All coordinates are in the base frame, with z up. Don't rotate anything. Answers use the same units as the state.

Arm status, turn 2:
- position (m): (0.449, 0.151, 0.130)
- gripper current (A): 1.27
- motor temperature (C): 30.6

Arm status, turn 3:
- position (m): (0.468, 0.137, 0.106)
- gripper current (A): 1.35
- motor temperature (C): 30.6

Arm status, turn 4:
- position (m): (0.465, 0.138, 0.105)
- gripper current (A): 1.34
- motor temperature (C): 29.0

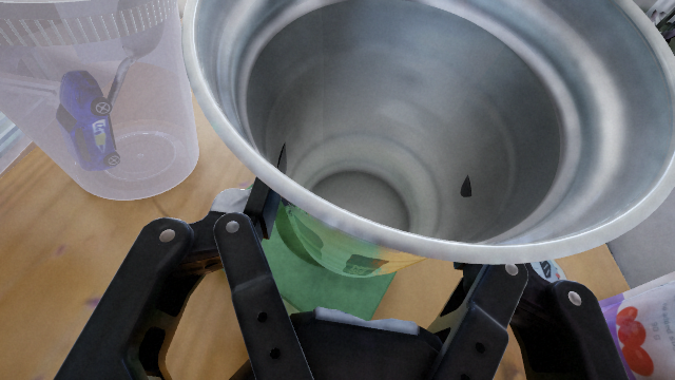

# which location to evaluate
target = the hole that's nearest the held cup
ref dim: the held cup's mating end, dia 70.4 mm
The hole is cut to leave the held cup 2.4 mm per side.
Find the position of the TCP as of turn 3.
(0.468, 0.137, 0.106)

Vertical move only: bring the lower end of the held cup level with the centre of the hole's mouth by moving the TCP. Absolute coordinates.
(0.465, 0.138, 0.089)
